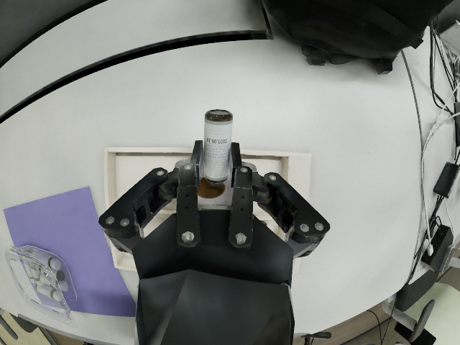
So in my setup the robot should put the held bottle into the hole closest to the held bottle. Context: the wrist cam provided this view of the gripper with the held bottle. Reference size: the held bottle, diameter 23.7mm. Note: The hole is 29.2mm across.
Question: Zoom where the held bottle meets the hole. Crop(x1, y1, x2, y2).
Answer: crop(160, 80, 320, 240)
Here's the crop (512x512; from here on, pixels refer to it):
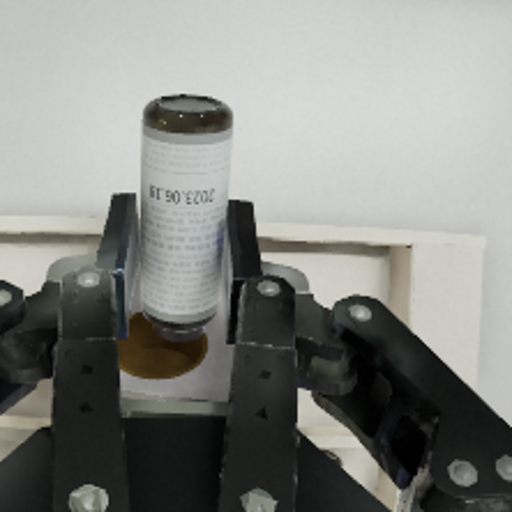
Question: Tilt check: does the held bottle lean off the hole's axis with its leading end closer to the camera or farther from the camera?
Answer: closer
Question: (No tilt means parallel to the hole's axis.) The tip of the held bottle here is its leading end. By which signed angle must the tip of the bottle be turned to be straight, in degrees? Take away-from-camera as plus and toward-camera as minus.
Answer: +5.6°
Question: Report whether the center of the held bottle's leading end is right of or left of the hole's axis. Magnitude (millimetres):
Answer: right, 6.8 mm
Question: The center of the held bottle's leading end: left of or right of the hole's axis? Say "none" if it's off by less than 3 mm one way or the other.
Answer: right
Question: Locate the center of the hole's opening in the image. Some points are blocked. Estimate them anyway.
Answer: [156, 342]
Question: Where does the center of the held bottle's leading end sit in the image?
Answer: [179, 326]
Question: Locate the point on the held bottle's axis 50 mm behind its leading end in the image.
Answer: [185, 171]
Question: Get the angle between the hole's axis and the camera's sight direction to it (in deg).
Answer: 47.8°
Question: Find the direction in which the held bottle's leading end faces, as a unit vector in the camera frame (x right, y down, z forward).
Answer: [-0.07, 0.84, 0.53]
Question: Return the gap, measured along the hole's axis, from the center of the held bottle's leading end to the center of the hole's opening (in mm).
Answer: 7.0 mm
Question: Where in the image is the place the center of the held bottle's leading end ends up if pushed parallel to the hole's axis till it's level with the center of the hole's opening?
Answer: [178, 343]
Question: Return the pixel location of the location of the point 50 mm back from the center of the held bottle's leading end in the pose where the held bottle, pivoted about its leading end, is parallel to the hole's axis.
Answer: [184, 179]
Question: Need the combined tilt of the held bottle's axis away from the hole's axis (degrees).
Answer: 5.6°
